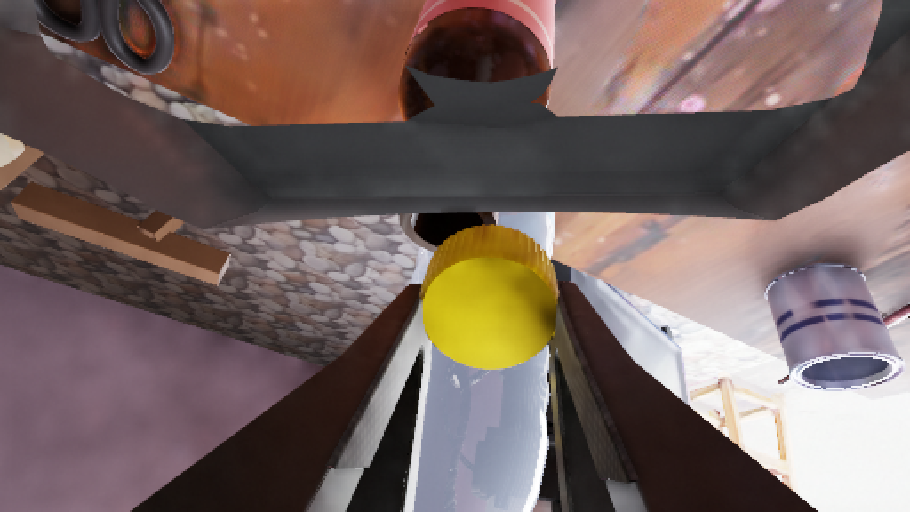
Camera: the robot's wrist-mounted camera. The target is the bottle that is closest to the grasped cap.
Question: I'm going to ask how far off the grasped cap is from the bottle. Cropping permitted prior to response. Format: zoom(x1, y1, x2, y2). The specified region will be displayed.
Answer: zoom(300, 110, 630, 440)
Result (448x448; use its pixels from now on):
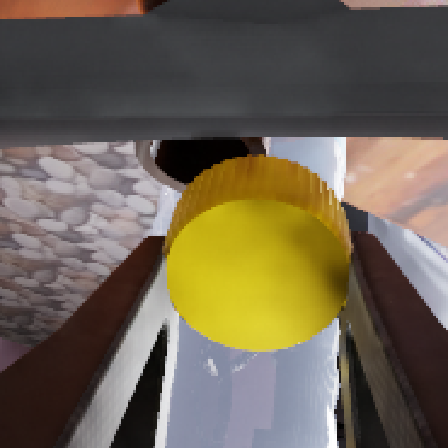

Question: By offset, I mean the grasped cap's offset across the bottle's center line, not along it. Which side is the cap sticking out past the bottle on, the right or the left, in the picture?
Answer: right

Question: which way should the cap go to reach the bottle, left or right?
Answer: left

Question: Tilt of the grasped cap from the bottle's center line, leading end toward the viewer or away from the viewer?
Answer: away

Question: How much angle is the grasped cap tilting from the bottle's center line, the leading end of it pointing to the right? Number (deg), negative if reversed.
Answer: 0

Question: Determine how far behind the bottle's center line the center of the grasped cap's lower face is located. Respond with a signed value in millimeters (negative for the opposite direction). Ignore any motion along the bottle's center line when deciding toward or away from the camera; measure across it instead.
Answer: +2.8

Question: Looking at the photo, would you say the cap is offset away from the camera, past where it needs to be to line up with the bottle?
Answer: Yes

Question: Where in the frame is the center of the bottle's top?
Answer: (200, 156)

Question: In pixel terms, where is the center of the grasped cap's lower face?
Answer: (258, 234)

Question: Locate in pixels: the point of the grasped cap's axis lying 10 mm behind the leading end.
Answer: (257, 265)

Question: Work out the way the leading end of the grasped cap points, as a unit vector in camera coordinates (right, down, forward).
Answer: [0.09, -0.46, 0.89]

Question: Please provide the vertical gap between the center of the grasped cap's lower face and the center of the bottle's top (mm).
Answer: 13.5

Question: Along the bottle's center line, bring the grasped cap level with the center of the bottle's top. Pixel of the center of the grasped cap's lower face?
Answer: (265, 176)

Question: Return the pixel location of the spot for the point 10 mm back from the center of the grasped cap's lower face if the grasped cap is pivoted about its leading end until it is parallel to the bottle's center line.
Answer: (252, 284)

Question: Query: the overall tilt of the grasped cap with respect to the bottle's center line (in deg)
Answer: 26
